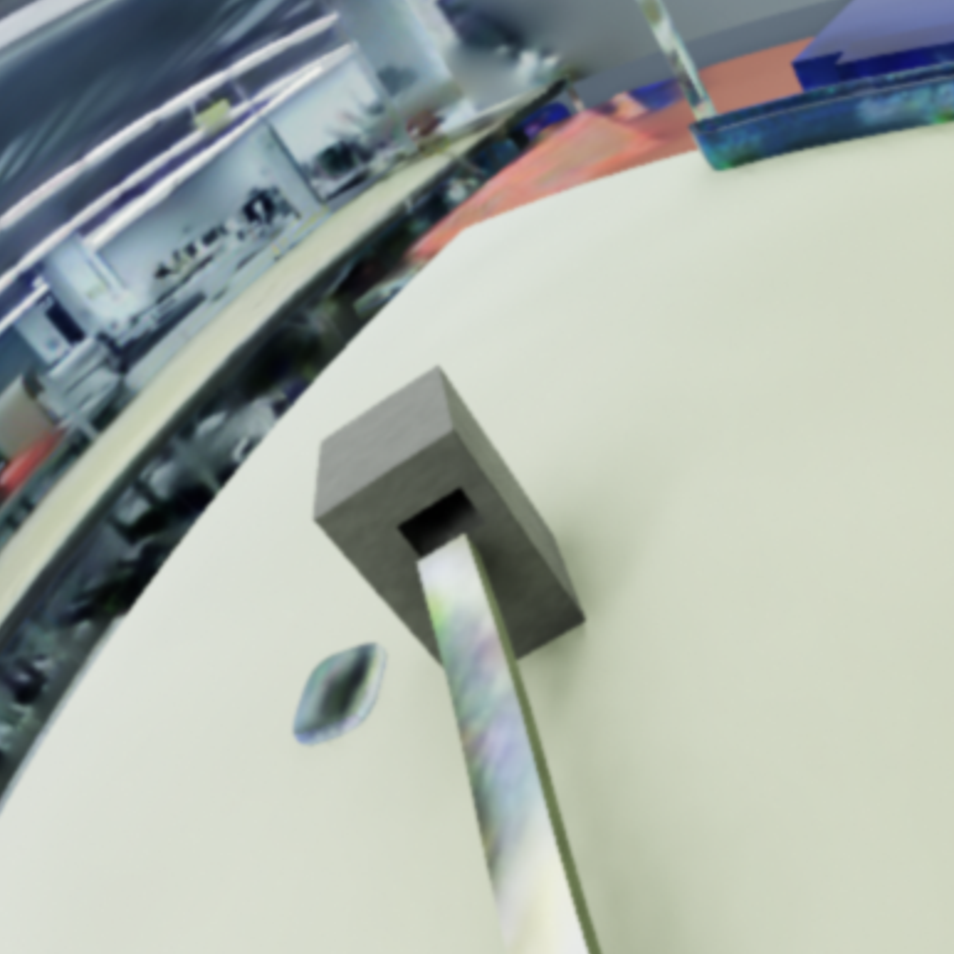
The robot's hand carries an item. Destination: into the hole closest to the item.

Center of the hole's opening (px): [441, 524]
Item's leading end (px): [448, 557]
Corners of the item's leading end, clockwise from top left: [416, 561], [464, 533], [479, 552], [432, 580]
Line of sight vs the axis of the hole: 29 degrees
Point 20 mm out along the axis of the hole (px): [447, 562]
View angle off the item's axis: 38 degrees
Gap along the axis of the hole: 7.3 mm
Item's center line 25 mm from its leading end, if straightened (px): [457, 608]
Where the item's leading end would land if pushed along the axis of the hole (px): [445, 543]
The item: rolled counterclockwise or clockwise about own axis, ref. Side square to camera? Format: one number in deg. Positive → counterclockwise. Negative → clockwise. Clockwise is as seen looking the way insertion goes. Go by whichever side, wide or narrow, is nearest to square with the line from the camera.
17
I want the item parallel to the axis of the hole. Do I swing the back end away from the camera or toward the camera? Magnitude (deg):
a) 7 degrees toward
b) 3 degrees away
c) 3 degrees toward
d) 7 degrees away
a
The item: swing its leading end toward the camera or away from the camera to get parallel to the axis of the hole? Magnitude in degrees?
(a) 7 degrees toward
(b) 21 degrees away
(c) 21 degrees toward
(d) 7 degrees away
d
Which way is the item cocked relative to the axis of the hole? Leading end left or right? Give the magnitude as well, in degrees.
4 degrees left
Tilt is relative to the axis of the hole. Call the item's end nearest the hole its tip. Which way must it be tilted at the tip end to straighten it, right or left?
right
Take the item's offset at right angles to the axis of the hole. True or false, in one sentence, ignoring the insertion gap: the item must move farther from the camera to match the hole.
False, it must not move farther from the camera.
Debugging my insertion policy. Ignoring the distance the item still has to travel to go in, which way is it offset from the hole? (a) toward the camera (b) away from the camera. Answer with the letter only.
b
